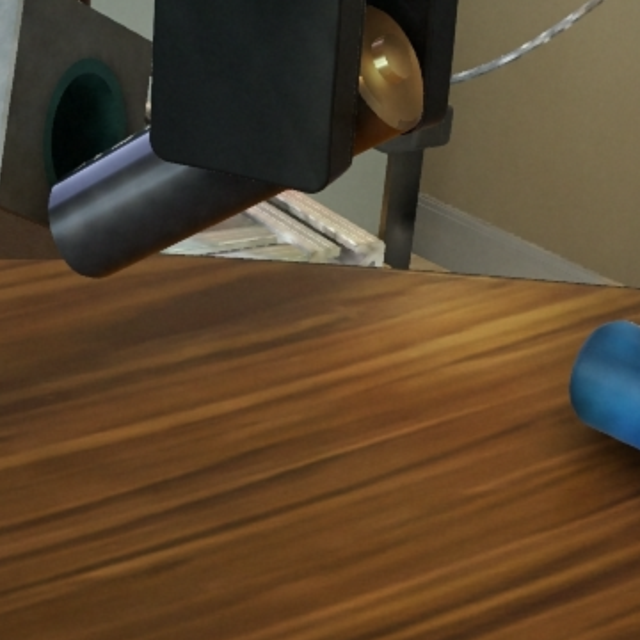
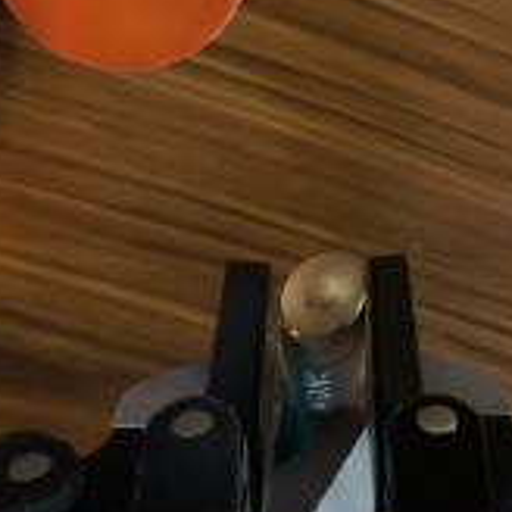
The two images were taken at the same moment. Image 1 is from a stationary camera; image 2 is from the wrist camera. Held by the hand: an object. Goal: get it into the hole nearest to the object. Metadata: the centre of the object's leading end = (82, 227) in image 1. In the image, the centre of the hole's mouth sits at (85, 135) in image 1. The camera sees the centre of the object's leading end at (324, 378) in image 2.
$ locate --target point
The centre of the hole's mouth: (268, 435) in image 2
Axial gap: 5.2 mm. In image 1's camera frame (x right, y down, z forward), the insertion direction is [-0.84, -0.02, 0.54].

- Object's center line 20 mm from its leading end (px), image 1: (200, 162)
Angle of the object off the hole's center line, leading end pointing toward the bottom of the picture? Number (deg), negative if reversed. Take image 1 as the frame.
22
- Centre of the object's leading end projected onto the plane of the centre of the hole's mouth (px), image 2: (325, 395)
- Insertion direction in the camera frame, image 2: [-0.02, 0.79, 0.62]
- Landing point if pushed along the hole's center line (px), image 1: (48, 228)
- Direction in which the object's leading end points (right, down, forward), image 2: [-0.05, 0.48, 0.87]
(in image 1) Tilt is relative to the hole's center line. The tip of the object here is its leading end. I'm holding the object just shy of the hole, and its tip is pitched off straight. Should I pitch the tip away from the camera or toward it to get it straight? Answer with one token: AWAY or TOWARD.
TOWARD
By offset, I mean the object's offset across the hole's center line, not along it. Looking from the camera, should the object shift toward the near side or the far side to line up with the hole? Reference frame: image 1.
Far side
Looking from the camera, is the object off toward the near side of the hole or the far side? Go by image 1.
Near side
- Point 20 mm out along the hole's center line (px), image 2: (262, 369)
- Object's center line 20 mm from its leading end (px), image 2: (323, 348)
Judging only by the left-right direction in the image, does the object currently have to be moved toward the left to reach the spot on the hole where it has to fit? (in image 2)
Yes
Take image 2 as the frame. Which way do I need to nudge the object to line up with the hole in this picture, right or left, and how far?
Left, 11.3 mm
